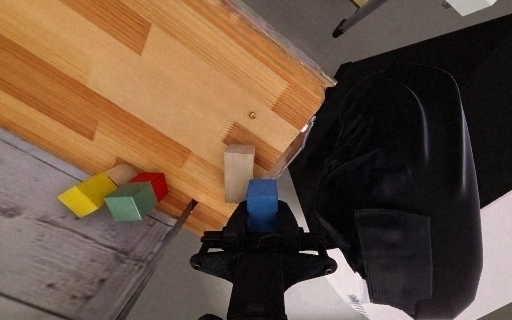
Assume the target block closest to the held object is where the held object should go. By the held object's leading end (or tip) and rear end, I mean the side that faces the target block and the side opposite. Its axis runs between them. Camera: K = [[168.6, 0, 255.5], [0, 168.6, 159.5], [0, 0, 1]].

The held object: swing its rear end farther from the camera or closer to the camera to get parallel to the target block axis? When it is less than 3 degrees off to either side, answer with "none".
none

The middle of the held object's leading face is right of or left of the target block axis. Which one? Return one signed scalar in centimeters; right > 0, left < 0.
3.15

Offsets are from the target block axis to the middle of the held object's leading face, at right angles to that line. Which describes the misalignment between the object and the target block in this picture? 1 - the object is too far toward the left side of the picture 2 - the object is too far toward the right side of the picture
2

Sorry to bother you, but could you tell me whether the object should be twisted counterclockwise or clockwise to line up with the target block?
Clockwise

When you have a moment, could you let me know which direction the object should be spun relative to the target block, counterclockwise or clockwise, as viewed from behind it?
Clockwise

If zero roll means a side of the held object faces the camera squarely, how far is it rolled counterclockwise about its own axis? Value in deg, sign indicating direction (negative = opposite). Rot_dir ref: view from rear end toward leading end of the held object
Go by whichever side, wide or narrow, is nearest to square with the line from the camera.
4

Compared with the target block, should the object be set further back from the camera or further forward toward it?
Further forward

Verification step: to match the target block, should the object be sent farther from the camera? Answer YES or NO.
NO

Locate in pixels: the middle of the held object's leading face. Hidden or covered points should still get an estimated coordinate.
(264, 203)

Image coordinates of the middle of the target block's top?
(237, 180)

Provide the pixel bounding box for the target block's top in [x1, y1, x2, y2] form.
[223, 152, 253, 205]

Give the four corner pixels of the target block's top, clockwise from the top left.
(223, 152), (253, 154), (250, 205), (224, 203)

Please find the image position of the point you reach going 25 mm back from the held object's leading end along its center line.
(263, 219)

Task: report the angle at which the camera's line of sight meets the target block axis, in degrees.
31 degrees

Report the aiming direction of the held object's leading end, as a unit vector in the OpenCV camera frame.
[0.07, -0.38, 0.92]

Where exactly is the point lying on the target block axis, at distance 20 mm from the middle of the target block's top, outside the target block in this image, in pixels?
(234, 191)

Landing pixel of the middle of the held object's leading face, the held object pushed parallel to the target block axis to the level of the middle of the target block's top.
(264, 202)
